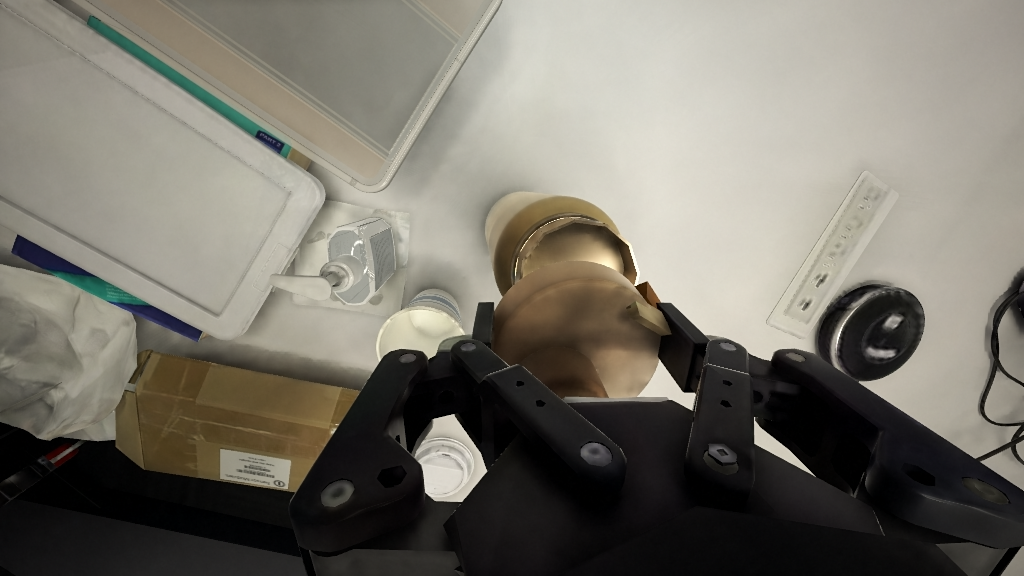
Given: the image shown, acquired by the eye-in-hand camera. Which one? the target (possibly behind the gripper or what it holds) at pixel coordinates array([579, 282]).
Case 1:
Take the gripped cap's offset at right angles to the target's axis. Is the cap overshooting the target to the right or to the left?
left
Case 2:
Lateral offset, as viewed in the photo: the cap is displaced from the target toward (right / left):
Left
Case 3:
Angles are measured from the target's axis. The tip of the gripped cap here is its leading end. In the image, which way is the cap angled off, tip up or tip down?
Tip up
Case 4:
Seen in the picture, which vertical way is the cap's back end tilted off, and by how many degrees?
Down, 7°
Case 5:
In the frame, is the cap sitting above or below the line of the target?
Below
